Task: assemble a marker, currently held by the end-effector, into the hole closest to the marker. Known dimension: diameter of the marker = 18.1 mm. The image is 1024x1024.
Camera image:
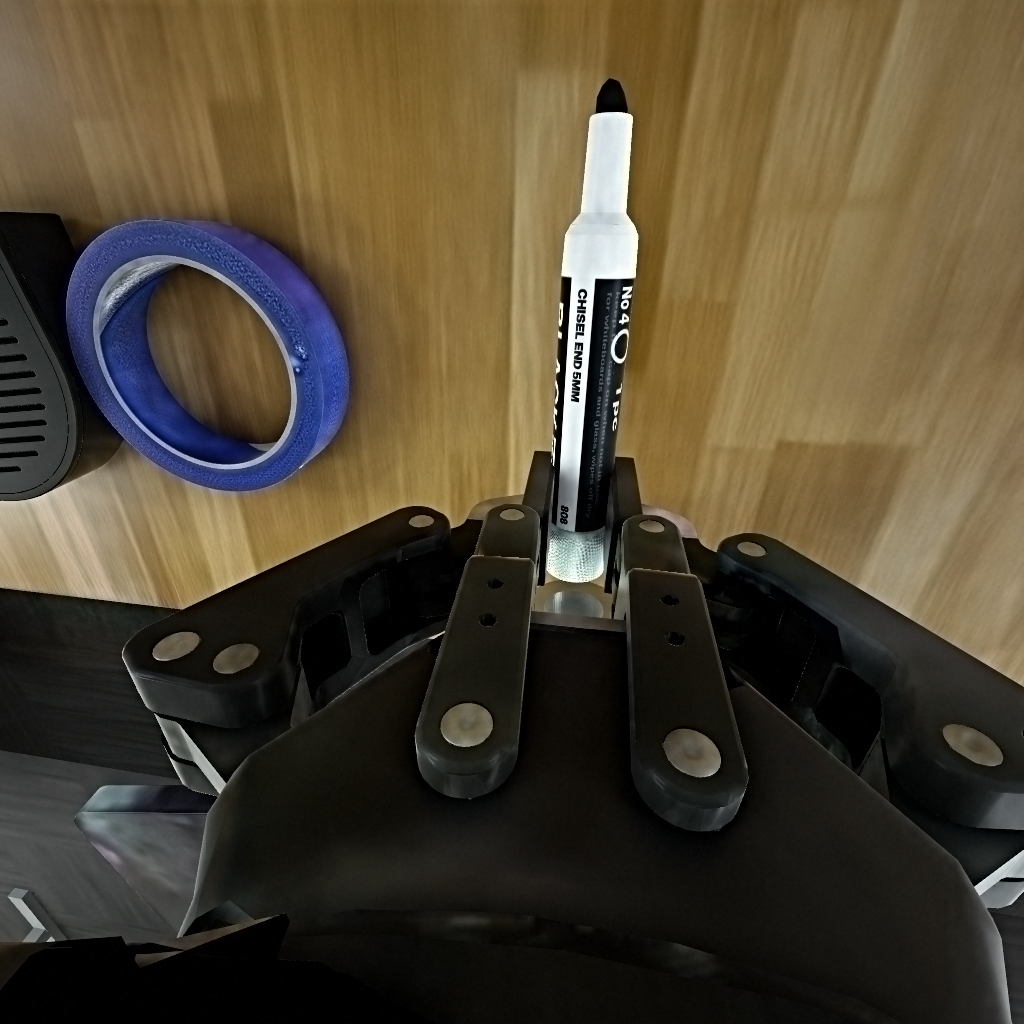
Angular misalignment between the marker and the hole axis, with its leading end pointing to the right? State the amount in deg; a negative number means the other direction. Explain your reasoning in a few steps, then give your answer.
Leading end at (574, 565)
50 mm back along its center line: (587, 406)
If it were straight, that would be at (583, 406)
The difference has a component of 3.7 px to the right
At about 3.87 px/mm, that's 3.7 / 3.87 = 1.0 mm
Its tail end leans asin(1.0 / 50) = 1° that way, so its leading end points to the left
Answer: -1
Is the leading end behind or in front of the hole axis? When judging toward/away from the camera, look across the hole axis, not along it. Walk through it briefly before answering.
Leading end at (574, 565), hole at (573, 608)
Gap along the axis ≈ 21.9 mm
Pushed straight in, it lands at (570, 621)
Its miss has a component of 12.7 px toward the viewer
Scale that way ≈ 1.95 px/mm
Offset = 12.7 / 1.95 = 6.5 mm
Answer: in front
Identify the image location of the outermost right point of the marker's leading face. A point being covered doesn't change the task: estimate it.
(603, 568)
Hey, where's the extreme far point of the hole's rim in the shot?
(574, 590)
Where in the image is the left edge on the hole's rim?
(544, 606)
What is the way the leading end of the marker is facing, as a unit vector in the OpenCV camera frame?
[-0.01, 0.88, 0.47]
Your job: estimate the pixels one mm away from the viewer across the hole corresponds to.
1.9
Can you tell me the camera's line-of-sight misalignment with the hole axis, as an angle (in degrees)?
51
